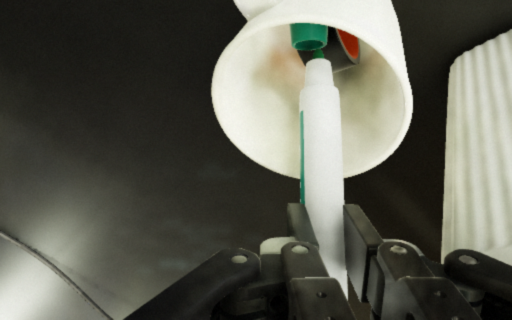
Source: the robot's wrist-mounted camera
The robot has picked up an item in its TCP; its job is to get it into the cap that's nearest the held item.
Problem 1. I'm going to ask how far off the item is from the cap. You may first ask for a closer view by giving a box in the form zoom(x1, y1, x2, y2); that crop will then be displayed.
zoom(270, 0, 430, 160)
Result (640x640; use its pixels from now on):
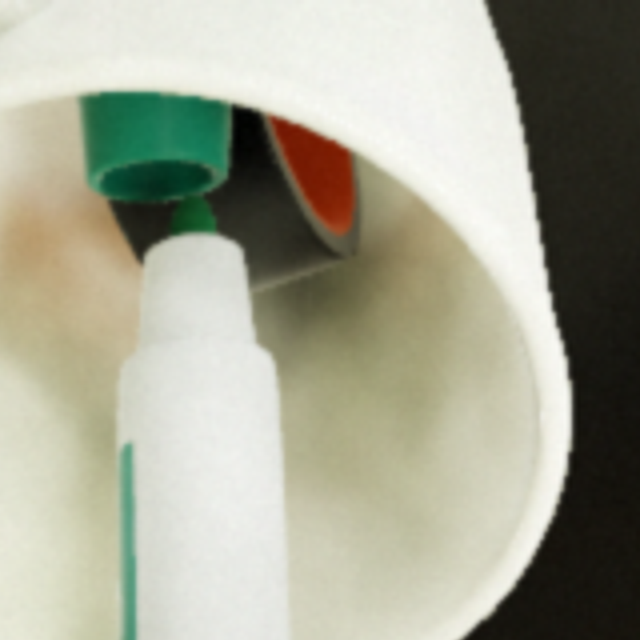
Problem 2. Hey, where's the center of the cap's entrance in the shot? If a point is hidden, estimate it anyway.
[156, 180]
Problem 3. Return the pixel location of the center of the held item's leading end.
[192, 201]
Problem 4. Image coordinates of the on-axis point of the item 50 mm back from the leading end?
[203, 618]
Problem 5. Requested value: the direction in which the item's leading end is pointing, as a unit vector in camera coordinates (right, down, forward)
[0.02, -0.96, 0.27]
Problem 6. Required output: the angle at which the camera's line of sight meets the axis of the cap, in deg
71°
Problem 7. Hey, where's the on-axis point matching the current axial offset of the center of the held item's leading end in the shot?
[156, 210]
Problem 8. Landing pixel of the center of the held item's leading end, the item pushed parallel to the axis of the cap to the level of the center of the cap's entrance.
[192, 170]
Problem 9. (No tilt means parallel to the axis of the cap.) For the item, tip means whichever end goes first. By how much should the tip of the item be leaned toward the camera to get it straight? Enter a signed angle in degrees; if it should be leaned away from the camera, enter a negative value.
12°
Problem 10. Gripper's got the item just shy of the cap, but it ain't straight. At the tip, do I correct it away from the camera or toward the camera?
Toward
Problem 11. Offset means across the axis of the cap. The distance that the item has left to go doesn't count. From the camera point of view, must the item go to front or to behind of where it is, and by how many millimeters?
To behind, 2.9 mm
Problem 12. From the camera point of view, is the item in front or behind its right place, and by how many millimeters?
In front, 2.9 mm
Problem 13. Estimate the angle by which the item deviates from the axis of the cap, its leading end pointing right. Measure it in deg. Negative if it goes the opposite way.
-1
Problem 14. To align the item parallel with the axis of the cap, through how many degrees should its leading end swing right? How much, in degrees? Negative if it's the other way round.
1
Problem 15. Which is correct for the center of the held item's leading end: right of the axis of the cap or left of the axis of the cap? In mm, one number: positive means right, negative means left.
4.1
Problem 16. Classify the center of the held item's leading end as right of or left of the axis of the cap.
Right
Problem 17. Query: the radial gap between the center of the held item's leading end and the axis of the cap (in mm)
5.0 mm
